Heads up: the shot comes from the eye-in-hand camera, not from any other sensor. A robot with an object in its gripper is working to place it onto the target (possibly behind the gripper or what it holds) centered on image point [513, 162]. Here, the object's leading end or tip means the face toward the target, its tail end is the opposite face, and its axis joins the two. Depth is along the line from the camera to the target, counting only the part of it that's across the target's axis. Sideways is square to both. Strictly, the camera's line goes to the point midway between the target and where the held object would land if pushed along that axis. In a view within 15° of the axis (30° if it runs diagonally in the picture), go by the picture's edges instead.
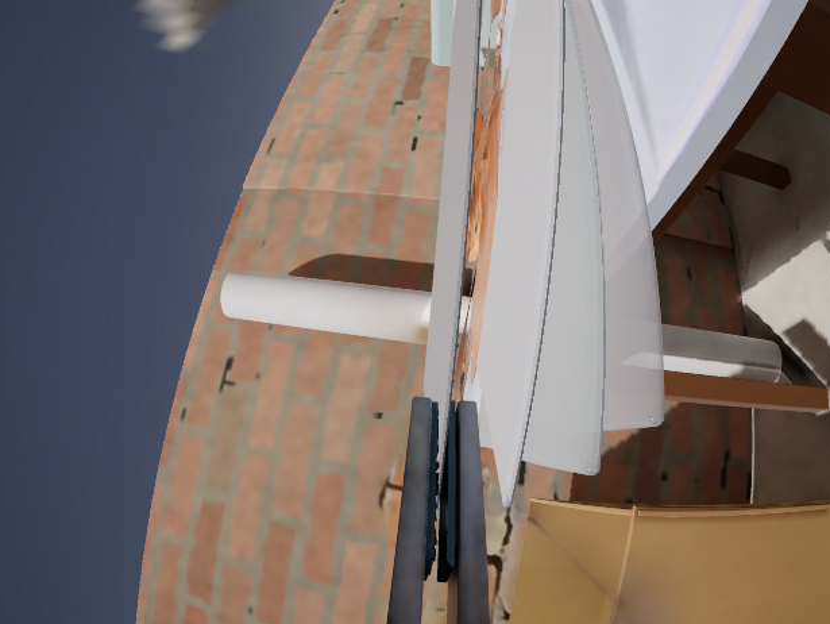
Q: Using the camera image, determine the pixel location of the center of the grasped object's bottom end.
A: (454, 162)
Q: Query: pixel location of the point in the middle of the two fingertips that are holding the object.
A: (441, 418)
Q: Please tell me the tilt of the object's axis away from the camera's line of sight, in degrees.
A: 86°
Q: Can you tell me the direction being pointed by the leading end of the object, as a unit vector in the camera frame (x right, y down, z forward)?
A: [1.00, 0.09, -0.01]
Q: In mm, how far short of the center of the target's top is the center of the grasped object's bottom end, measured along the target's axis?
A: 26 mm
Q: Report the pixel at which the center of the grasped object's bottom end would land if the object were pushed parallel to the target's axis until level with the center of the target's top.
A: (512, 169)
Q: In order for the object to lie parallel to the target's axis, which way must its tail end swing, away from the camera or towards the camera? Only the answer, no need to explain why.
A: away
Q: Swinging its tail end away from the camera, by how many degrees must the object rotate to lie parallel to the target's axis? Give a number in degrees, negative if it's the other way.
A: 6
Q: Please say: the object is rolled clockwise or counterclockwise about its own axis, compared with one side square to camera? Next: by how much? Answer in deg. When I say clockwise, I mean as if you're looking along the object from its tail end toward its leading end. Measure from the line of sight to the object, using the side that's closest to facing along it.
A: counterclockwise, 14°
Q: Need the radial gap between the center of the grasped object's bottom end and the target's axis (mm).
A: 3 mm
